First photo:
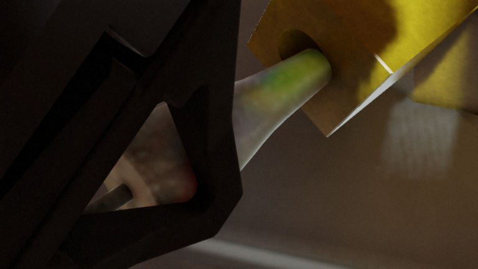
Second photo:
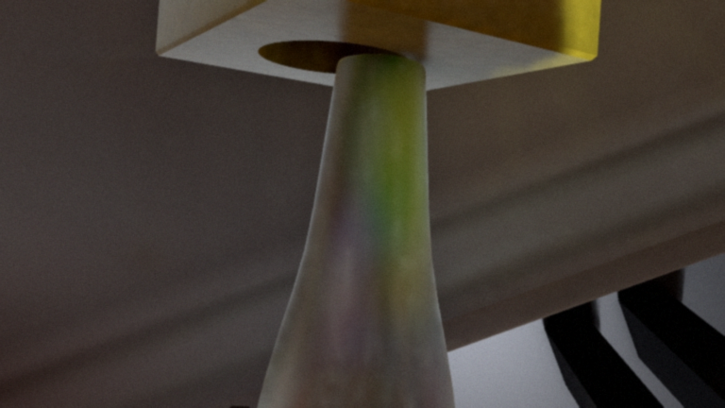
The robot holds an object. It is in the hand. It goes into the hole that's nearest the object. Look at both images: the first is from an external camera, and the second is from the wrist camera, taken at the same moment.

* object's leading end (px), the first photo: [317, 66]
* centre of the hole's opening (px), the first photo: [302, 59]
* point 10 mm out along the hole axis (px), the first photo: [279, 75]
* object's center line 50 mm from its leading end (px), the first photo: [188, 150]
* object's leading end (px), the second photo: [381, 65]
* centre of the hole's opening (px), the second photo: [335, 59]
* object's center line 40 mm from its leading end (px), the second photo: [360, 365]
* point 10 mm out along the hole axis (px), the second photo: [329, 132]
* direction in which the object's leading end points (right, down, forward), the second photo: [0.07, -0.99, 0.07]
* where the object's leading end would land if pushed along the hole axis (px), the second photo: [381, 61]
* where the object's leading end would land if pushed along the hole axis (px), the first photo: [318, 65]
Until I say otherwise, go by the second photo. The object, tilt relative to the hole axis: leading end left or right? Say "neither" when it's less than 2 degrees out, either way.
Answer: neither
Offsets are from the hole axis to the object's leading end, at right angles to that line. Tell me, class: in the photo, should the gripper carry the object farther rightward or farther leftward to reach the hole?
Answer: It should carry it farther leftward.
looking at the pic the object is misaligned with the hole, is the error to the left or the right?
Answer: to the right
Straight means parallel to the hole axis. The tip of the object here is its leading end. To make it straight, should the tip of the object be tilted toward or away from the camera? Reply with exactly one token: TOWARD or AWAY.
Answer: TOWARD
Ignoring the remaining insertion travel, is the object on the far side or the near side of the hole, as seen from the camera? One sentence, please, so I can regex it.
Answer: It is on the near side.
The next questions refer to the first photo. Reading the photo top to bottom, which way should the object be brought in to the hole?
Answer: Toward the top
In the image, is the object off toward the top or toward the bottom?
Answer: Bottom
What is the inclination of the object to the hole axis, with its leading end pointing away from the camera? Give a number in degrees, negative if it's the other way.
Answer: 2
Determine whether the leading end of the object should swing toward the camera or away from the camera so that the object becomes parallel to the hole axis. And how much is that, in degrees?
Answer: toward, 2 degrees
